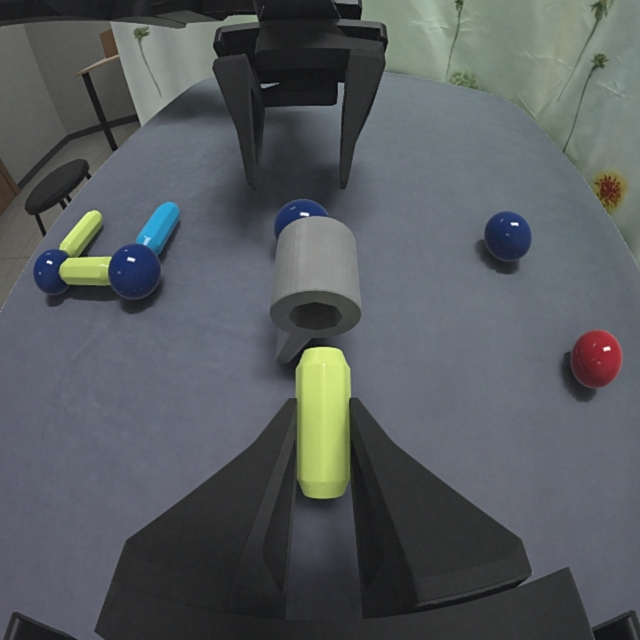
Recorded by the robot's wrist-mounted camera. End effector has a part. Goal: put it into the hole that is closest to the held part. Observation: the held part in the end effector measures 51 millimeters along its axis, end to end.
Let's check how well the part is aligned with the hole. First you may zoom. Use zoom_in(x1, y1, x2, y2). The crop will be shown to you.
zoom_in(190, 260, 470, 540)
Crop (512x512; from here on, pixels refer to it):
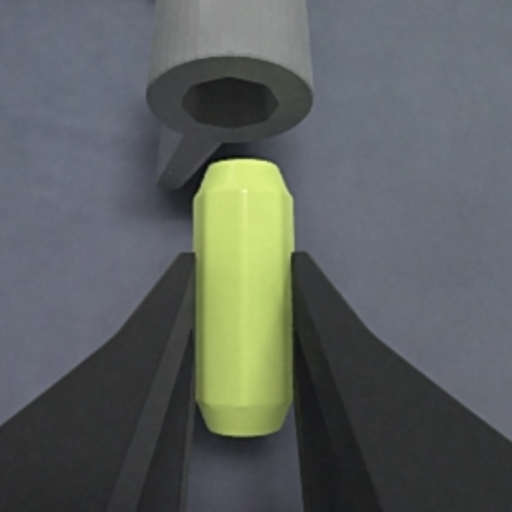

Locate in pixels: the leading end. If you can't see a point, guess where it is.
(242, 166)

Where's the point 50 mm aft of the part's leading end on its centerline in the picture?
(244, 422)

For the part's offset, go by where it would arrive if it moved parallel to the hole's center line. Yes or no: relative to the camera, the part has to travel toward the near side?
Yes

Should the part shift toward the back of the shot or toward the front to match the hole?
Toward the front

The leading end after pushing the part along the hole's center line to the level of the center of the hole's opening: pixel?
(242, 114)

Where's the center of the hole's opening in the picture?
(229, 104)

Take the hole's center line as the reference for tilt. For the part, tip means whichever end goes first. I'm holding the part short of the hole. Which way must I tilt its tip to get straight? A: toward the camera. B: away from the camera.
B

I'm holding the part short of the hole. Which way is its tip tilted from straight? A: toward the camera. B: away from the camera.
A

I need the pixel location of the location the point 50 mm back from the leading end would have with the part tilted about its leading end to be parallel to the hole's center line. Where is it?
(242, 428)

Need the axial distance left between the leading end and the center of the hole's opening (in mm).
12.1 mm

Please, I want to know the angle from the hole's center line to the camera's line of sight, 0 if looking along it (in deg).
59°

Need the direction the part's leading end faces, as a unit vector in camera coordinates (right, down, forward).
[-0.01, -0.95, 0.32]
